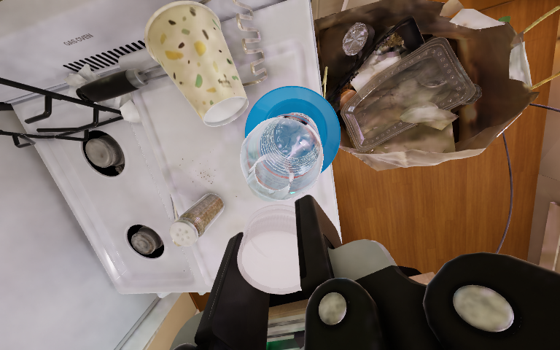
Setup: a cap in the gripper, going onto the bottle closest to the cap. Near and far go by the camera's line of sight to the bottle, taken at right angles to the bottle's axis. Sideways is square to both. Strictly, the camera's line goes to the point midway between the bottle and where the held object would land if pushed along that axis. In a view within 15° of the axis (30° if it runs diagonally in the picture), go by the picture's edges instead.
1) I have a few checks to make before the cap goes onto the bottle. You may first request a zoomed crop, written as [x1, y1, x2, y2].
[190, 140, 390, 340]
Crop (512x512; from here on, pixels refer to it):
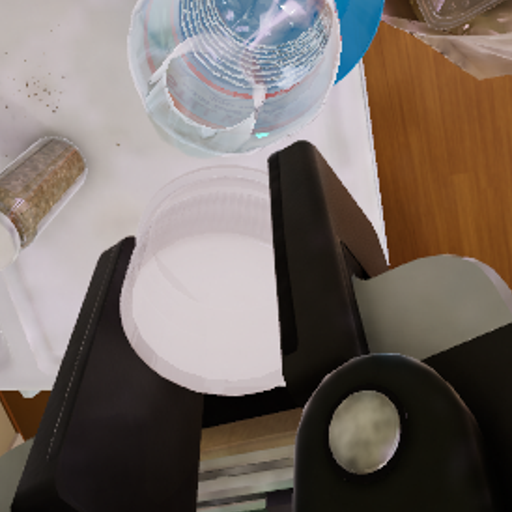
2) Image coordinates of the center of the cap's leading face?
(229, 247)
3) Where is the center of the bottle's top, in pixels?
(200, 106)
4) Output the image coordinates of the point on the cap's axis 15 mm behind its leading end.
(223, 323)
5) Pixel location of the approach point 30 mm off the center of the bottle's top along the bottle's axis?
(161, 173)
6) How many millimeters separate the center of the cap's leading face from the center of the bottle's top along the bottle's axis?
35.6 mm
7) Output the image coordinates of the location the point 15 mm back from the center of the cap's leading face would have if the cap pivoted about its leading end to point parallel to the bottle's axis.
(211, 320)
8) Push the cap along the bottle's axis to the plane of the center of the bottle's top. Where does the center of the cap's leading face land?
(255, 146)
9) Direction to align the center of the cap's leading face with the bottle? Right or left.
left
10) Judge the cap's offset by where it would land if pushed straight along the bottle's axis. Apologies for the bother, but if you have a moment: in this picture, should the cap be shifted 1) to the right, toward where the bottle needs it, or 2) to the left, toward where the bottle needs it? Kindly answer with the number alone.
2
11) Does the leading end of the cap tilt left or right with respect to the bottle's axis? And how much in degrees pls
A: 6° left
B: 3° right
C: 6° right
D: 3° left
A
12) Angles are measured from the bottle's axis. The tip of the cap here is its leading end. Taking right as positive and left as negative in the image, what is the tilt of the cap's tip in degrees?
-6°
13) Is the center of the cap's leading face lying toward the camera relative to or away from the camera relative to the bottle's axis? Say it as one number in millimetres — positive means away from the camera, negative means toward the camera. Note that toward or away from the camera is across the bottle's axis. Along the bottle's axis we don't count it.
3.9
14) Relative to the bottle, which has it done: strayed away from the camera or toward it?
away
